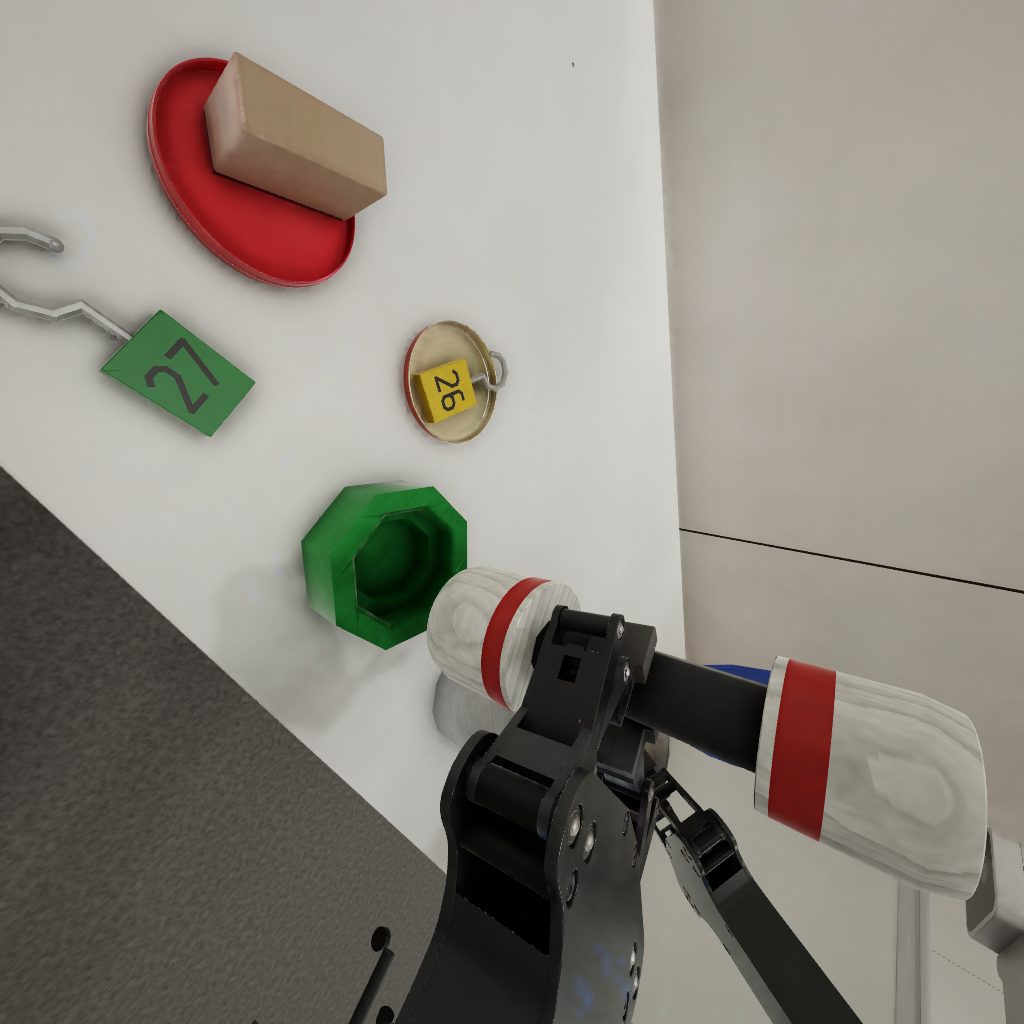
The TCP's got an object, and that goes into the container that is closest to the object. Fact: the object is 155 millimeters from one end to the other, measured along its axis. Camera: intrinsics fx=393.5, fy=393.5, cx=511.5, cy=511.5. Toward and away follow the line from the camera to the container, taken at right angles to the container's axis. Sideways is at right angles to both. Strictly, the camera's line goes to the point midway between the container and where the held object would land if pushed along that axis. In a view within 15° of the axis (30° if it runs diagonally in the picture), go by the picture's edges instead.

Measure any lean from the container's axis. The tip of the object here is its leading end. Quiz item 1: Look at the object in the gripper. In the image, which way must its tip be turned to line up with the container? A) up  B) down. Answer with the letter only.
A
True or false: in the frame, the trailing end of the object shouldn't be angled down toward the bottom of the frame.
False
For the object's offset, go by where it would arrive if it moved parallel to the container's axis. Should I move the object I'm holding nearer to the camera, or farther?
I should move it nearer.
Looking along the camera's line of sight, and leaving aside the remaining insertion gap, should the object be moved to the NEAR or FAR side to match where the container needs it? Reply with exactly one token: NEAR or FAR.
NEAR
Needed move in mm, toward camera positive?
19.9 mm
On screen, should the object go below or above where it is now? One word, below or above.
above
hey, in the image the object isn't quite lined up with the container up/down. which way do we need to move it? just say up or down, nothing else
up
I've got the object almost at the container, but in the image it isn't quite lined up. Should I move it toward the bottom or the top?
top
